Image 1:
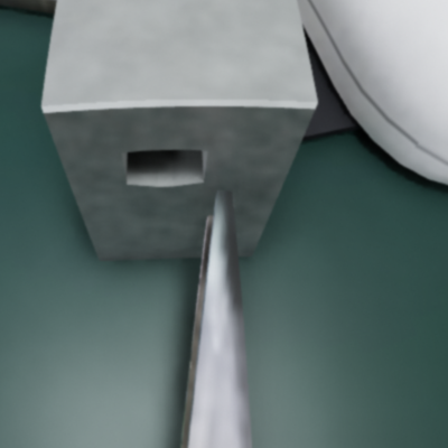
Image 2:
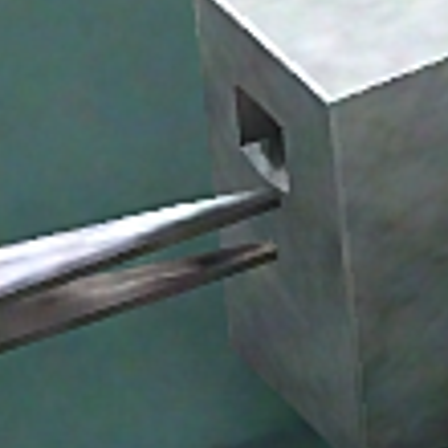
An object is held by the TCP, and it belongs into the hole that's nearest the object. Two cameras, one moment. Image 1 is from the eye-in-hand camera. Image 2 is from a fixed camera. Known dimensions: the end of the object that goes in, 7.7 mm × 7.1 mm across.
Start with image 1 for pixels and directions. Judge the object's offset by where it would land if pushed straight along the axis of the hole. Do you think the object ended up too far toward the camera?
No
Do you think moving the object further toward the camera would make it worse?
No
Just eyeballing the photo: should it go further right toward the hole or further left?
It should go further left.
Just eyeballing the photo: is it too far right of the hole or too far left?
It's too far right.
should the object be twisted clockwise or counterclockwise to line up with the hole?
counterclockwise
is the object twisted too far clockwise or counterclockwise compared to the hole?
clockwise
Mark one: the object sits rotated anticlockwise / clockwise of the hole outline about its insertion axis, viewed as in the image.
clockwise
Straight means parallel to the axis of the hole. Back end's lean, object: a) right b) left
b
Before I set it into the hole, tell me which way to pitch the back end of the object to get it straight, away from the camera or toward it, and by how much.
Away from the camera by 3.3°
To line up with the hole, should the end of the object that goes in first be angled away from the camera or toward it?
toward
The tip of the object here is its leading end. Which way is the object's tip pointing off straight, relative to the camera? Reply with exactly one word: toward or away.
away
